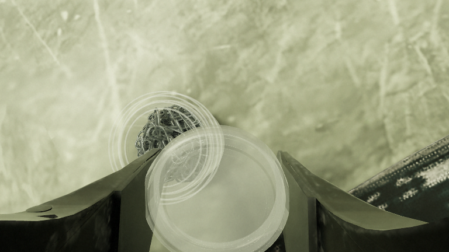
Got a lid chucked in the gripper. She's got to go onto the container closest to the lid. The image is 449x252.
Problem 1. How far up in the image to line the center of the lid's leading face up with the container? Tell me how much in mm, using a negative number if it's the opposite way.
17.1
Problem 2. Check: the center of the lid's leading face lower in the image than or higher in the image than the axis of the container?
lower
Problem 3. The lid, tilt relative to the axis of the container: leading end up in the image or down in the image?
up
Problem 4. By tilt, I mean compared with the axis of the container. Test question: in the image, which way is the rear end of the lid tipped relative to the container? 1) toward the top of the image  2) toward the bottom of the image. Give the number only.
2
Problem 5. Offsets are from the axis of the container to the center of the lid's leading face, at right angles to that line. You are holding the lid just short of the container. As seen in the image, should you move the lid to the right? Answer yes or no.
No
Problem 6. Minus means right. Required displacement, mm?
31.9 mm
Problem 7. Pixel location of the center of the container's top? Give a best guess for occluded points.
[161, 147]
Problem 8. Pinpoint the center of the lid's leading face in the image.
[217, 190]
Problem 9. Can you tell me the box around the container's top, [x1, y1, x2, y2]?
[117, 101, 207, 194]
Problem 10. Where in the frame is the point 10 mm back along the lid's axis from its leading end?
[215, 201]
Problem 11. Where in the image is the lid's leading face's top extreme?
[216, 124]
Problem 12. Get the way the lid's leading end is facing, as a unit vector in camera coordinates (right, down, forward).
[0.04, -0.22, 0.97]
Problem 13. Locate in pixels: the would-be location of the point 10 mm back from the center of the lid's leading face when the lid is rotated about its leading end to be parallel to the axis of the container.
[213, 195]
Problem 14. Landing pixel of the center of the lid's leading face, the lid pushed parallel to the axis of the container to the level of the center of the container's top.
[223, 182]
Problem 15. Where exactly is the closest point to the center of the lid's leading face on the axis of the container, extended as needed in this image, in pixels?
[146, 150]
